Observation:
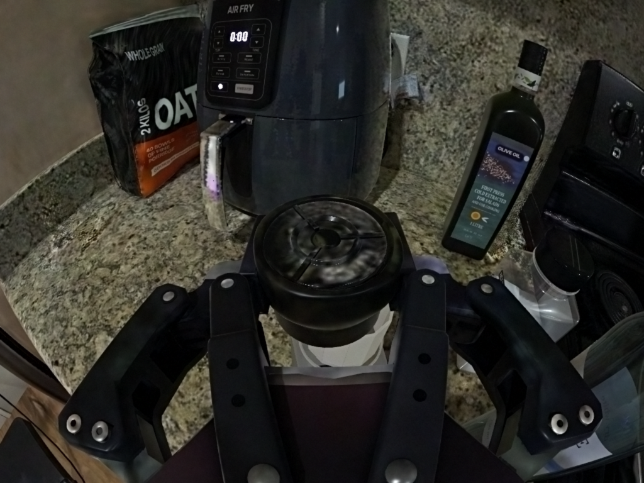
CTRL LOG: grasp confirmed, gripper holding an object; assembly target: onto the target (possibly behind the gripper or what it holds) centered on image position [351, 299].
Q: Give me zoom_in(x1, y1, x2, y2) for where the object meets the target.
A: zoom_in(200, 230, 420, 450)
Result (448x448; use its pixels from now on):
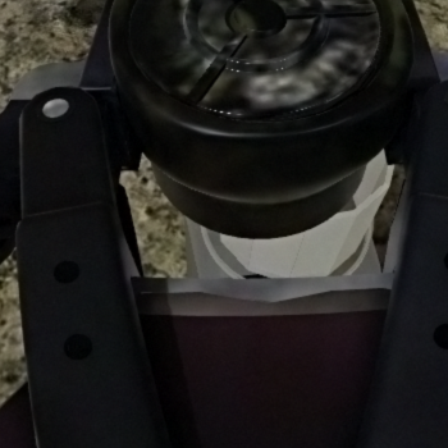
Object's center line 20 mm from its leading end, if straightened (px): [266, 84]
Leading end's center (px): [258, 143]
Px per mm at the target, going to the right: 4.4
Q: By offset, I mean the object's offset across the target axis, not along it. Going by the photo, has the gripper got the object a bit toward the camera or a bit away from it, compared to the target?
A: A bit toward the camera, 6.3 mm.
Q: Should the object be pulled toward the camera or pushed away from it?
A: pushed
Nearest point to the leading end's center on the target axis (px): [312, 130]
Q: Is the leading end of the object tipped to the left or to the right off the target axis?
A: Right
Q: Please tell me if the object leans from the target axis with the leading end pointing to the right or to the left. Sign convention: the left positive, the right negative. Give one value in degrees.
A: -4
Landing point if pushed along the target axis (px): [256, 155]
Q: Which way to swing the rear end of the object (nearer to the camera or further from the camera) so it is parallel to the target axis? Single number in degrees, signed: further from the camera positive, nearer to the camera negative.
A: 1
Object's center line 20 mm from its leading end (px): [257, 85]
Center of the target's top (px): [309, 141]
